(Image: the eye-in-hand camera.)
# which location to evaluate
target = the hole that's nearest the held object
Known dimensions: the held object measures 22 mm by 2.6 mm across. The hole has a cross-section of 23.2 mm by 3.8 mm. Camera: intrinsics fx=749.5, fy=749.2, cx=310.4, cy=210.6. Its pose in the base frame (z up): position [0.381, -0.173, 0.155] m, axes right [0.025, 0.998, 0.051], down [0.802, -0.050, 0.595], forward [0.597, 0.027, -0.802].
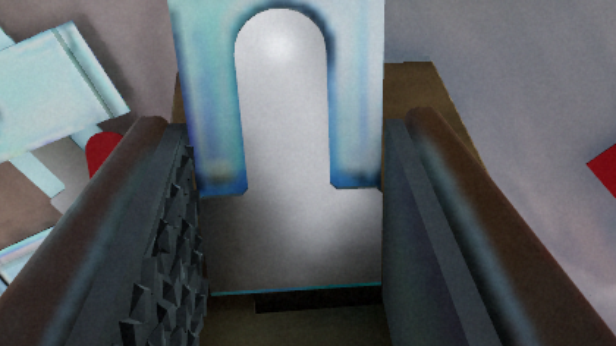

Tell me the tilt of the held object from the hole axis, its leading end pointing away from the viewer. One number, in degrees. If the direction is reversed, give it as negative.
-1
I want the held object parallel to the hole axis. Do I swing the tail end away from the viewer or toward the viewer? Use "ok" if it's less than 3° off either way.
ok
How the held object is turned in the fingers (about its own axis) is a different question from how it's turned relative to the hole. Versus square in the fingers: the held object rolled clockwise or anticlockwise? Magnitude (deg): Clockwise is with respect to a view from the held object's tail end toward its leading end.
anticlockwise, 1°
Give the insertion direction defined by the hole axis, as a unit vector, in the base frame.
[1.00, 0.00, 0.00]
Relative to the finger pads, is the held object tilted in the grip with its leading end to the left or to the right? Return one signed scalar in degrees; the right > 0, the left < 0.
1
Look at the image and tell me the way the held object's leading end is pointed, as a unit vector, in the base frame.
[1.00, 0.01, 0.03]
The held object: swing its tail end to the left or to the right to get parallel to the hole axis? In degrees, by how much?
right, 1°
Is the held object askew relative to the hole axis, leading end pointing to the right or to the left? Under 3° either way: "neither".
neither
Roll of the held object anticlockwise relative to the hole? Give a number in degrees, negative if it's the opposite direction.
-2
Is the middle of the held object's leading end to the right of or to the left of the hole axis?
left
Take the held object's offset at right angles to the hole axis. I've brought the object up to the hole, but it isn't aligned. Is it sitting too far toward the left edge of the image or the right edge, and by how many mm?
The left edge, 6 mm
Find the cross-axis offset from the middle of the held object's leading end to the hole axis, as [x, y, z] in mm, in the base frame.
[0.0, 5.9, -0.6]
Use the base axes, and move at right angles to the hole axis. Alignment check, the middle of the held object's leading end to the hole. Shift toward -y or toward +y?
+y
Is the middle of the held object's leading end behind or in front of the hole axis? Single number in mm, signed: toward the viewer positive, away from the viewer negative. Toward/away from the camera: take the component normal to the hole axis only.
1
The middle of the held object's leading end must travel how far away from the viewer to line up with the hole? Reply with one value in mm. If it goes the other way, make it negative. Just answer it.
1
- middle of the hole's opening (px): (340, 297)
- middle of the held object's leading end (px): (296, 288)
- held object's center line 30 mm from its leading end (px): (281, 77)
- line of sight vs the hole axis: 47°
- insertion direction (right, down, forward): [0.02, 0.80, 0.60]
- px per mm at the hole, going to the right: 7.5
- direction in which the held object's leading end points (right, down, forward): [0.04, 0.82, 0.58]
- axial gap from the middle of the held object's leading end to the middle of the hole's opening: 3 mm
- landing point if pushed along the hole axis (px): (296, 302)
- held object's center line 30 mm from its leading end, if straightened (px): (285, 80)
